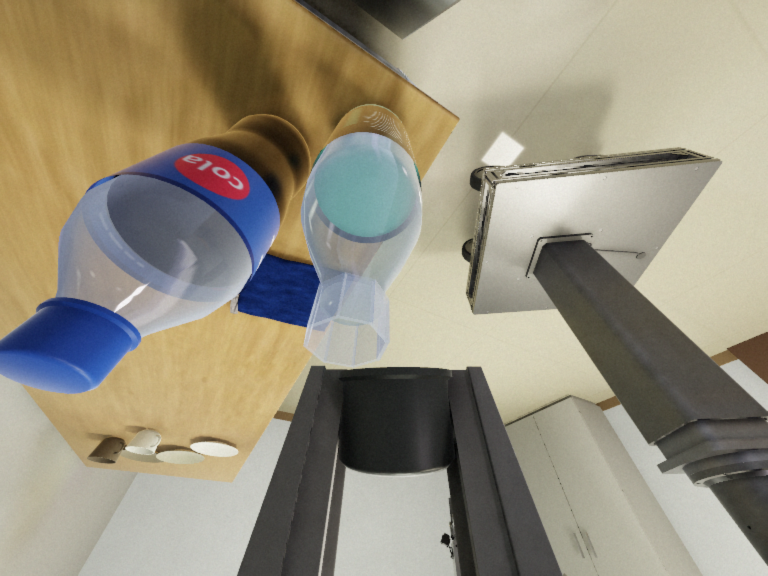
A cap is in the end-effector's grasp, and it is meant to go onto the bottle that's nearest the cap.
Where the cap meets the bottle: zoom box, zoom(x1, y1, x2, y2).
zoom(250, 240, 550, 540)
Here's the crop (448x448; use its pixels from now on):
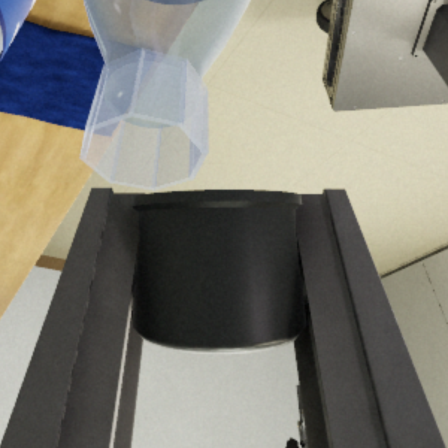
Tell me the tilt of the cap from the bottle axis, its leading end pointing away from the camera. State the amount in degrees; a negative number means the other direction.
-25
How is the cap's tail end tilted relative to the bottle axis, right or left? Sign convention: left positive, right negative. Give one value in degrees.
-2
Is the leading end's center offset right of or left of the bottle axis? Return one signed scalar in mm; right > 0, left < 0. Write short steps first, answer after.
Leading end at (215, 198), bottle at (142, 156)
Gap along the axis ≈ 9.5 mm
Pushed straight on, it lands at (214, 162)
Its miss has a component of 72.0 px right
Scale that way ≈ 4.1 px/mm
Offset = 72.0 / 4.1 = 17.6 mm
=> 17.6
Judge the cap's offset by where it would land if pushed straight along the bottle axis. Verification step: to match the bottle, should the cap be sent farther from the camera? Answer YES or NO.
NO
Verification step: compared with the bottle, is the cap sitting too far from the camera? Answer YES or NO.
YES
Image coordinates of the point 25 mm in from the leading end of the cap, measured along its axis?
(219, 326)
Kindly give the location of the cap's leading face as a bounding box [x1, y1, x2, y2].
[131, 189, 300, 203]
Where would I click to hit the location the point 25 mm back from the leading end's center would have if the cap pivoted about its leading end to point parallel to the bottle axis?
(219, 324)
